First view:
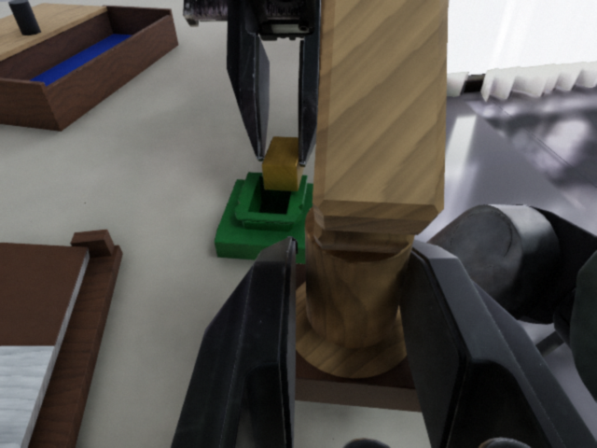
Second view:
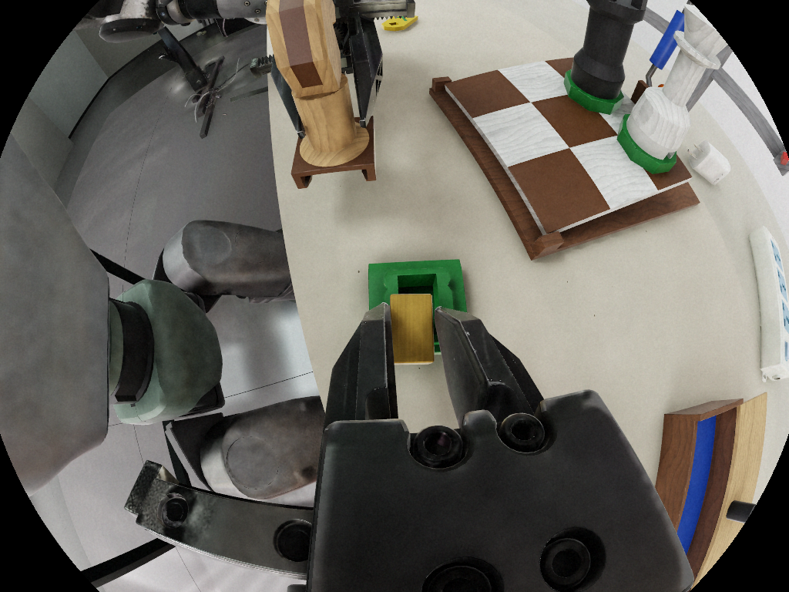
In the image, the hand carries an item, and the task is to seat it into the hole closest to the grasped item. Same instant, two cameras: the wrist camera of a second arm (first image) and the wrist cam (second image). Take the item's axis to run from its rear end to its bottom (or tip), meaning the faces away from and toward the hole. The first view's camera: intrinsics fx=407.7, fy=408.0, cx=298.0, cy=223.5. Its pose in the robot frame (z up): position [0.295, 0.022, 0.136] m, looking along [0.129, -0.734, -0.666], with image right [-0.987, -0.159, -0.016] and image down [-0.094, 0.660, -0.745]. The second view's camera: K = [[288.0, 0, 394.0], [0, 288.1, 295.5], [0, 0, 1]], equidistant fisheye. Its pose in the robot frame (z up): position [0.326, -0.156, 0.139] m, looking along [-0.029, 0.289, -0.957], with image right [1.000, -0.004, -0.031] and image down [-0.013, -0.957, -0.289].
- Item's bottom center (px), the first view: [285, 175]
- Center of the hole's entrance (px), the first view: [272, 194]
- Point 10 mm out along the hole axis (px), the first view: [270, 176]
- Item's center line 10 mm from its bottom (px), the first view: [284, 157]
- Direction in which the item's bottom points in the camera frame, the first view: [0.04, 0.76, 0.65]
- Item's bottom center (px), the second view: [410, 333]
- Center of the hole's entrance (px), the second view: [419, 304]
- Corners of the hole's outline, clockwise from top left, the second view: [397, 275], [436, 273], [442, 334], [400, 337]
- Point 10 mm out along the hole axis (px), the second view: [420, 297]
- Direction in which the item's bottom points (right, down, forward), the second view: [0.00, 0.27, 0.96]
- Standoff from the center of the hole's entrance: 1.9 mm
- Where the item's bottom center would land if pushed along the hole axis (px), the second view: [409, 334]
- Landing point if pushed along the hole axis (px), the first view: [285, 178]

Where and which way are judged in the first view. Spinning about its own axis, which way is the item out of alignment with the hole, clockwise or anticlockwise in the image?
It's out clockwise.

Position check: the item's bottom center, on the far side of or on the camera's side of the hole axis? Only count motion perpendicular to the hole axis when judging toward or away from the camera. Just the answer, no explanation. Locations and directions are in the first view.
Far side

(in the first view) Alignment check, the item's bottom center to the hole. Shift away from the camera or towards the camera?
Towards

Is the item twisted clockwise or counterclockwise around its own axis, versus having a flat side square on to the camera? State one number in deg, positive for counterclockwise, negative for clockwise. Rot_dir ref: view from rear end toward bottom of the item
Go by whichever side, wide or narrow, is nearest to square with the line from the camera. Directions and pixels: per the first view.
-12.5
